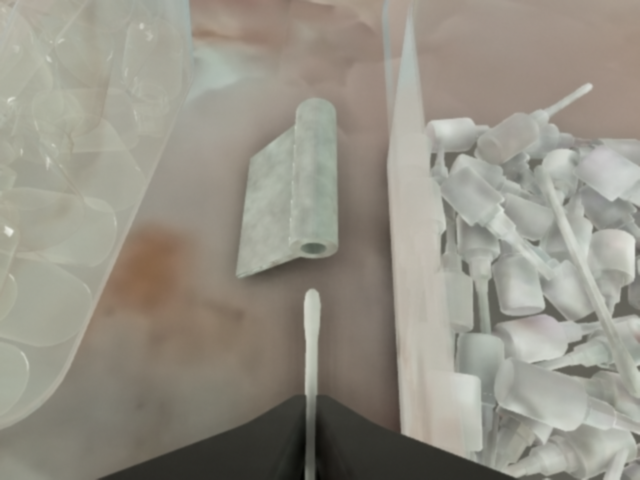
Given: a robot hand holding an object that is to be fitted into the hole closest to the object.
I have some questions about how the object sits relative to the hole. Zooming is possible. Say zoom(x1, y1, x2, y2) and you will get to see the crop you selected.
zoom(180, 210, 420, 450)
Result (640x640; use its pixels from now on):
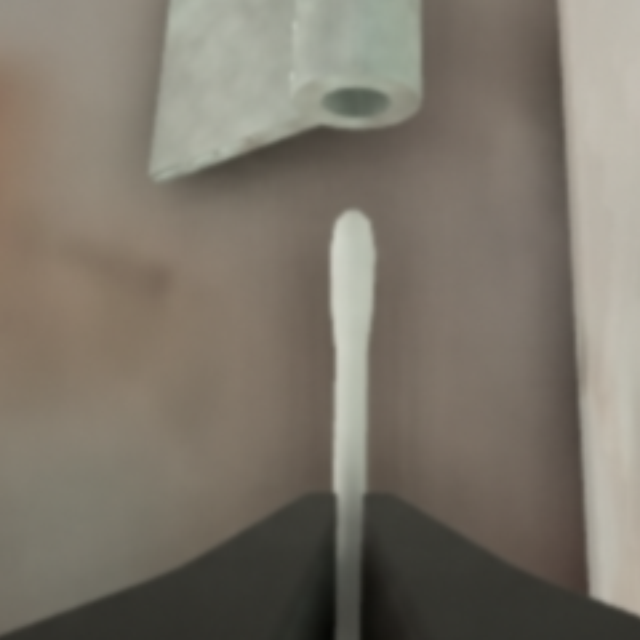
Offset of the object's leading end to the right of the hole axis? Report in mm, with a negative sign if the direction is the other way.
-0.1
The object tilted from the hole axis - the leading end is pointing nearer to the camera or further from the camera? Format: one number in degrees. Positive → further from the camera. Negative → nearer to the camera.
-8
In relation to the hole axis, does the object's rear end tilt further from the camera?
yes
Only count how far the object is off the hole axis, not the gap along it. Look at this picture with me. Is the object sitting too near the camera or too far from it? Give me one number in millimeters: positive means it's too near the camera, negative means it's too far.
-3.4 mm
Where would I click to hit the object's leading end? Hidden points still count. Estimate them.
(353, 211)
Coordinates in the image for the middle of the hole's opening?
(356, 102)
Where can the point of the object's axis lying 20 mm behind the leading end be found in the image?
(350, 433)
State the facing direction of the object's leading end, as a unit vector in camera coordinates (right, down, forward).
[0.00, -0.95, 0.32]
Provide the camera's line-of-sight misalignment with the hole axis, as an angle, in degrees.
65
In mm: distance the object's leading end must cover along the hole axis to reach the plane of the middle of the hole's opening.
9.9 mm
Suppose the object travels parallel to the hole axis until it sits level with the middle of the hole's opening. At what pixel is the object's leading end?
(355, 117)
